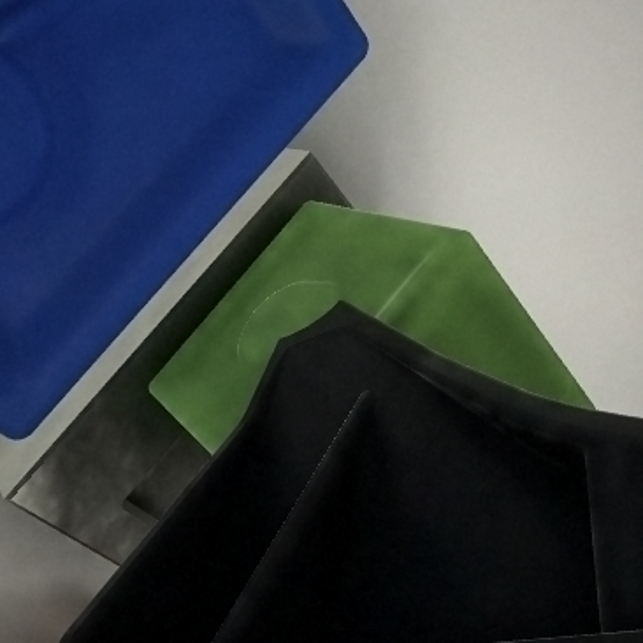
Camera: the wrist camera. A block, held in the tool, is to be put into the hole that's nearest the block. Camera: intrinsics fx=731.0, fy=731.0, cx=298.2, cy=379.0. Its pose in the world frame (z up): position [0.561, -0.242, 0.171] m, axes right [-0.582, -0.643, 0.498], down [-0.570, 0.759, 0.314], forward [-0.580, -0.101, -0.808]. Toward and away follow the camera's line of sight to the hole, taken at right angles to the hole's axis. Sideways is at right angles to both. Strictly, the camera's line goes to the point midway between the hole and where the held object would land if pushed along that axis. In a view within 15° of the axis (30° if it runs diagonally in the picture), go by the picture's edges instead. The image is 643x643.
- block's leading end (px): [302, 362]
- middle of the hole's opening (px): [273, 470]
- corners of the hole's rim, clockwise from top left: [280, 318], [399, 442], [268, 602], [118, 506]
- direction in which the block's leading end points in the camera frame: [-0.48, -0.30, 0.83]
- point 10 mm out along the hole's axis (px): [293, 488]
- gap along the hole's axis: 4 mm
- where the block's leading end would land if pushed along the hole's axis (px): [294, 357]
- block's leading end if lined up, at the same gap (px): [282, 477]
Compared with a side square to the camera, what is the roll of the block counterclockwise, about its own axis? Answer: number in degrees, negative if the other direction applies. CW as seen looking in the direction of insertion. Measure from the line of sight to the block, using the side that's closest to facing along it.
-12
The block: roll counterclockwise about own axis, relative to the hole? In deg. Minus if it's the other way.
1
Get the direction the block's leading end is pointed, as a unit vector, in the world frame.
[-0.03, -0.01, -1.00]
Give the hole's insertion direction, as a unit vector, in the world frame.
[0.00, 0.00, -1.00]
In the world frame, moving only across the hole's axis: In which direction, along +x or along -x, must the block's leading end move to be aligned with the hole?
-x
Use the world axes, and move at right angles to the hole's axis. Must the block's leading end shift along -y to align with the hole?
no
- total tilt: 2°
